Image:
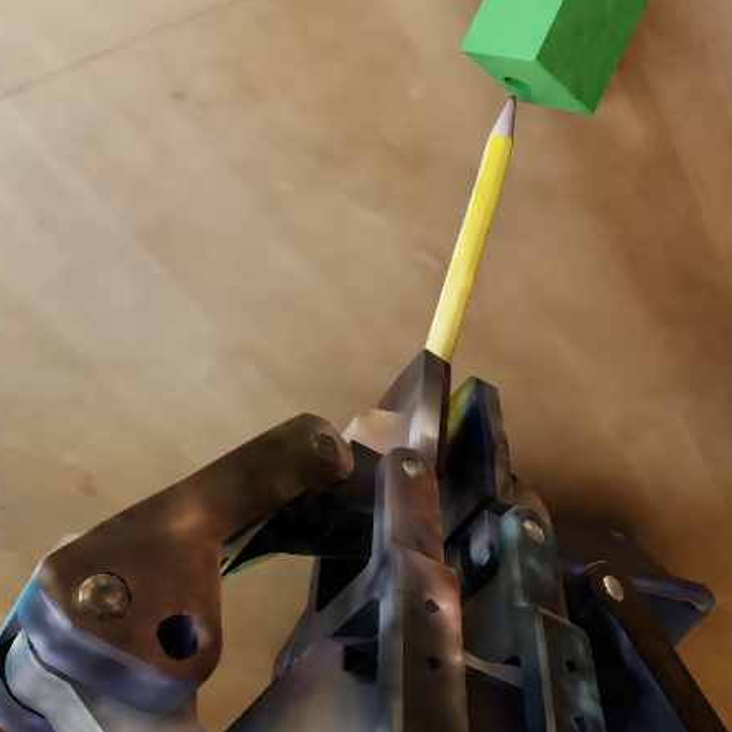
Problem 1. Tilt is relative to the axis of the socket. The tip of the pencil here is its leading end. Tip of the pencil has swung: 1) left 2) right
1

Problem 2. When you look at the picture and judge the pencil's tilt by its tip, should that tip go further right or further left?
The tip should go further right.

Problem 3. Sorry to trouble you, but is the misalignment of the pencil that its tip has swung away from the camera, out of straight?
Yes

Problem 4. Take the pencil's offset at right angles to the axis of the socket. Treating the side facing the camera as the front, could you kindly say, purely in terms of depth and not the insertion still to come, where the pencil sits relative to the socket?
Behind it

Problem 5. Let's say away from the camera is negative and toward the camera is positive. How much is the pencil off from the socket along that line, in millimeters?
-5.1 mm
